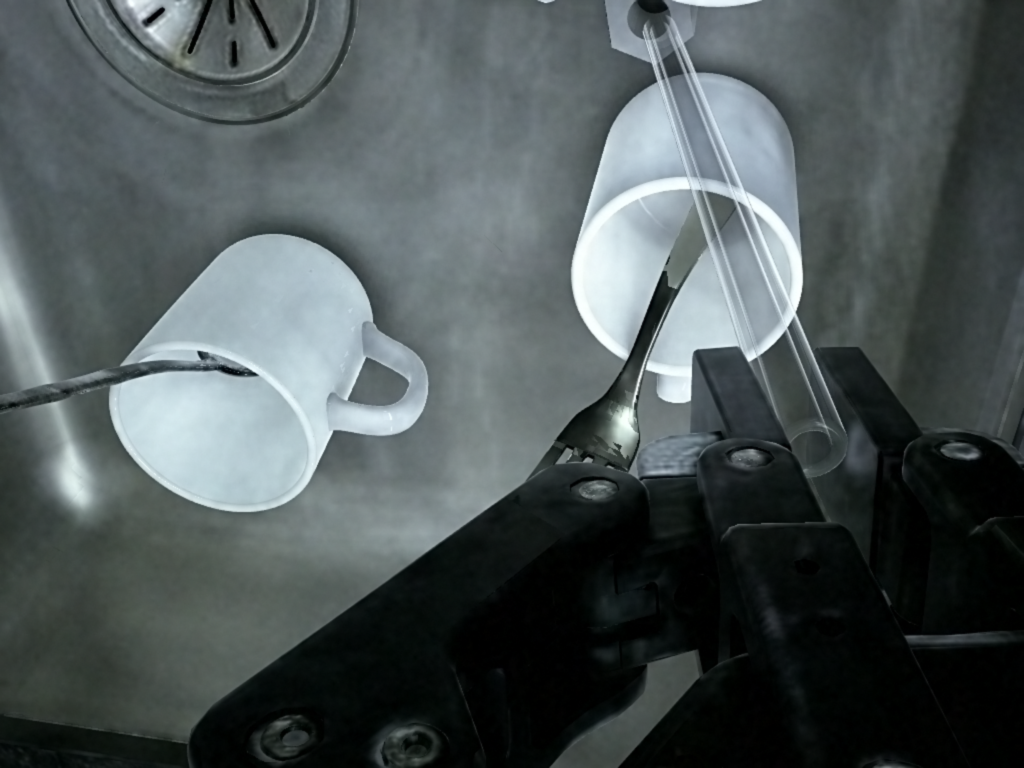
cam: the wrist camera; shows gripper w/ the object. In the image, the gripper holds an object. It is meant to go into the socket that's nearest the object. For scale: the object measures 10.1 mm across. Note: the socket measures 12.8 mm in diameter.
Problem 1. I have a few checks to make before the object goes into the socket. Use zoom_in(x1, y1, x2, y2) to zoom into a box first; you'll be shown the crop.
zoom_in(610, 0, 720, 110)
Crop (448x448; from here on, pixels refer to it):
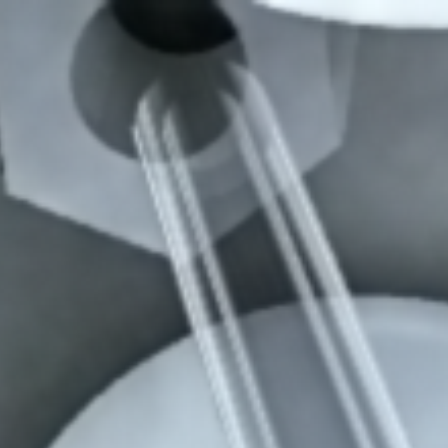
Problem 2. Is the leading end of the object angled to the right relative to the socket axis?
No
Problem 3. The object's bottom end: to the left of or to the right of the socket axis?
Right
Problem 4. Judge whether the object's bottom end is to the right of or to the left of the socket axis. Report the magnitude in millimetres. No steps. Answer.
Right, 4.1 mm
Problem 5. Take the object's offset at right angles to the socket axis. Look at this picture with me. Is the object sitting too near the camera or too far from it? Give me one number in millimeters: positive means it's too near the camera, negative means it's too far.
-2.8 mm
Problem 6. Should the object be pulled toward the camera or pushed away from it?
pulled
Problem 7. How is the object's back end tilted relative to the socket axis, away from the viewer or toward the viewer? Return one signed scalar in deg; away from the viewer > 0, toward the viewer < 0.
-5
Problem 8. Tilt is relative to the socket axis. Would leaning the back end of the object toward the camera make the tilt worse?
Yes
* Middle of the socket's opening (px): (158, 74)
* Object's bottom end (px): (203, 128)
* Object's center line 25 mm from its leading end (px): (239, 228)
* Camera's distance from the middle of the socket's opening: 34.0 cm
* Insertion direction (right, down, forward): [0.18, -0.58, 0.79]
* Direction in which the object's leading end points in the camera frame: [0.02, -0.55, 0.84]
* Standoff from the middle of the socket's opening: 1.0 mm
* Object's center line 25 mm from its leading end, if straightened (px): (176, 247)
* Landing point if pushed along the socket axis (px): (204, 123)
